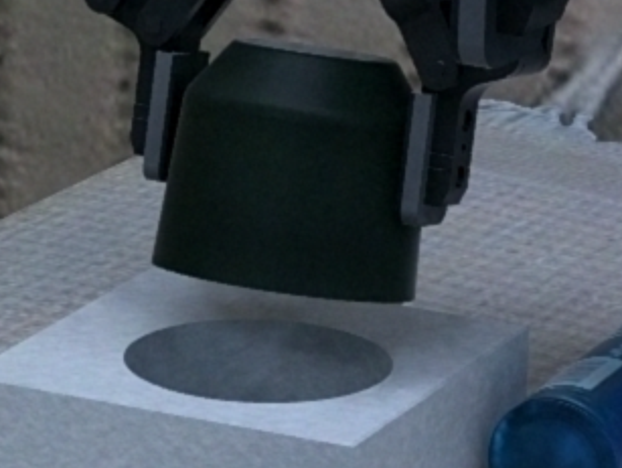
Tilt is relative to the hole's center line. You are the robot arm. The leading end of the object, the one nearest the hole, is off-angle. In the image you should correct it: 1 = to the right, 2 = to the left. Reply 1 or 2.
1
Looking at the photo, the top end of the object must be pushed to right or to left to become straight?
left
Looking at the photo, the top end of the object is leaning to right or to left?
right
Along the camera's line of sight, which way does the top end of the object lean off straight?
Away from the camera
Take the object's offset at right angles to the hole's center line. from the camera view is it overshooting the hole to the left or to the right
to the right
